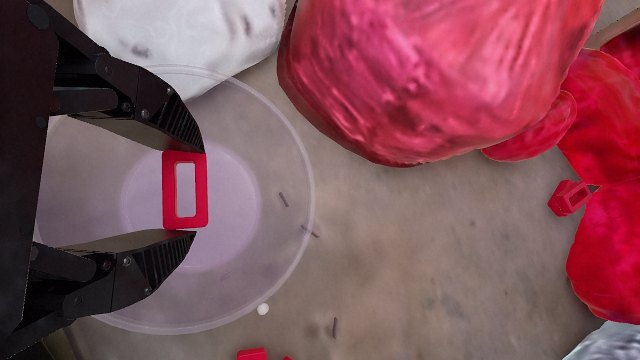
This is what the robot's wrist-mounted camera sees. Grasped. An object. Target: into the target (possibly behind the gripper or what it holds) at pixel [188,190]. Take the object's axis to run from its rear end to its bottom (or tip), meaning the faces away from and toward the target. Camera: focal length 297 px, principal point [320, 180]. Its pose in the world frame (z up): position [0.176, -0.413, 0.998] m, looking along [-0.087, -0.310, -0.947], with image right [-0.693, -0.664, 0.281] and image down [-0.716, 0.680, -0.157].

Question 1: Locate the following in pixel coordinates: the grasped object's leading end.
[186, 190]
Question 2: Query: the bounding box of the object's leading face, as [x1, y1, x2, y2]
[164, 152, 208, 229]
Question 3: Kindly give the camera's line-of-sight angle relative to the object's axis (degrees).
6.4
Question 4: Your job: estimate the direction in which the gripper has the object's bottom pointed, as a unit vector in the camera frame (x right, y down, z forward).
[-0.33, 0.10, 0.94]
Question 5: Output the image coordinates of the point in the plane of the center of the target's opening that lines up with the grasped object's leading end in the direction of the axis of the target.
[187, 190]
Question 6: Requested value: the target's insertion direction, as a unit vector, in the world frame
[0.00, 0.00, -1.00]
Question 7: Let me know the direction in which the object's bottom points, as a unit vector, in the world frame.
[0.07, -0.01, -1.00]
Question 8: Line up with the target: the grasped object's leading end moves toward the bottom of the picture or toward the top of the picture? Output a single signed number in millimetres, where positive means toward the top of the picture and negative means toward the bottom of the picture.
0
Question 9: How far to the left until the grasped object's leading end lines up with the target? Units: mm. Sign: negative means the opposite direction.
0
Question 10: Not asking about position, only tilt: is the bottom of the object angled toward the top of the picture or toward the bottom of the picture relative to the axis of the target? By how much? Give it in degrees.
3.1 deg up
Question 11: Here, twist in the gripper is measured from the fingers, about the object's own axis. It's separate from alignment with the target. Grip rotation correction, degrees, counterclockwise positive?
-6.9°
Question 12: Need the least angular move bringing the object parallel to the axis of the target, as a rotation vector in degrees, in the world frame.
[0, 4, 0]
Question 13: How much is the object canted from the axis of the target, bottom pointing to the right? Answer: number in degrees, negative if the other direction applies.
-2.8
